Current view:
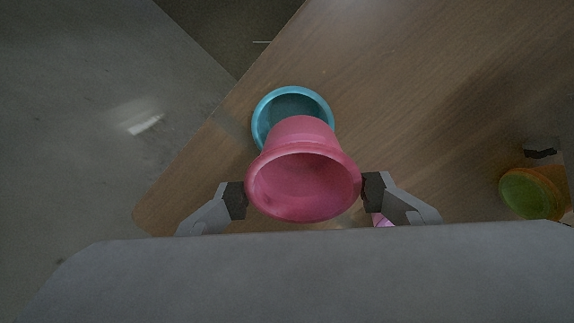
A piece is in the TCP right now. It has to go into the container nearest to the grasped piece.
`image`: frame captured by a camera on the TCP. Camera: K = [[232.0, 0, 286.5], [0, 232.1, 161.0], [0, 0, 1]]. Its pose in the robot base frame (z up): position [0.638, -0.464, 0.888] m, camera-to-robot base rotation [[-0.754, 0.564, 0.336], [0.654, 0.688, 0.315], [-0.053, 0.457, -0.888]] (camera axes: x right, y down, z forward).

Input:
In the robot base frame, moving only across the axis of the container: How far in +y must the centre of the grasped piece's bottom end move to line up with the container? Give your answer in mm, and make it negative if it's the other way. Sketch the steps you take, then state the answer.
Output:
Move right ≈ -7.5 mm, along [-0.74, 0.68, 0.00]
Move away from the camera ≈ 1.4 mm, along [0.68, 0.74, 0.00]
y: -7.5 × 0.68 + 1.4 × 0.74 = -4.1 mm
Final answer: -4.1
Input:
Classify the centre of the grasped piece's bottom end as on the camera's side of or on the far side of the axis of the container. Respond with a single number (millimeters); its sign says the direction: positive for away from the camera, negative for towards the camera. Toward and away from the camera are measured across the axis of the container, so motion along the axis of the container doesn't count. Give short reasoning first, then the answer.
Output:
Leading end at (300, 145), container at (292, 129)
Gap along the axis ≈ 37.1 mm
Pushed straight in, it lands at (300, 128)
Its miss has a component of 1.5 px towards the camera
Scale that way ≈ 1.06 px/mm
Offset = 1.5 / 1.06 = 1.4 mm
Final answer: -1.4
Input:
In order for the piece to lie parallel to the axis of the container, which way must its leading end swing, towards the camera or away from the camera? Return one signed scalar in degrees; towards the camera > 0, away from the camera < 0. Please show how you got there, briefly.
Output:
Leading end at (300, 145)
30 mm back along its center line: (301, 172)
If it were straight, that would be at (300, 163)
The difference has a component of 9.8 px away from the camera
At about 1.36 px/mm, that's 9.8 / 1.36 = 7.2 mm
Its rear end leans asin(7.2 / 30) = 14° that way, so its leading end points towards the camera
Final answer: -14
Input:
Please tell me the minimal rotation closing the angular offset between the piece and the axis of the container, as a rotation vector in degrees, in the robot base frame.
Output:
[12, -8, 0]
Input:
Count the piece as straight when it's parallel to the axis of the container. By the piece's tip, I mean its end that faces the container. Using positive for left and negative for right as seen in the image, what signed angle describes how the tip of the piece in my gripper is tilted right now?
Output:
2°
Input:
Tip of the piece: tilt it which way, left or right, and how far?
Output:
2° to the right
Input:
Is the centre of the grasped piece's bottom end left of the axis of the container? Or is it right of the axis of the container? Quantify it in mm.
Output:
Right, 7.5 mm
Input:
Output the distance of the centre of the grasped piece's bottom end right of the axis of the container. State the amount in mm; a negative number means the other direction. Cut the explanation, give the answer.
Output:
+7.5
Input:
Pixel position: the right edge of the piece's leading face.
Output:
(335, 146)
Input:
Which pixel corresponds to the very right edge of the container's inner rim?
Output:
(328, 131)
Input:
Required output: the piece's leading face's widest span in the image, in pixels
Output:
70 px
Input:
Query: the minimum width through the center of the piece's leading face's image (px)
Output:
56 px
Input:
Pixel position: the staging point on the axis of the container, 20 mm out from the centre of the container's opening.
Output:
(291, 137)
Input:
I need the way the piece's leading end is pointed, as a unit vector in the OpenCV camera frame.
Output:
[0.03, -0.66, 0.75]
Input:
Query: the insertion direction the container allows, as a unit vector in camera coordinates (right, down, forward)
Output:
[0.05, -0.46, 0.89]
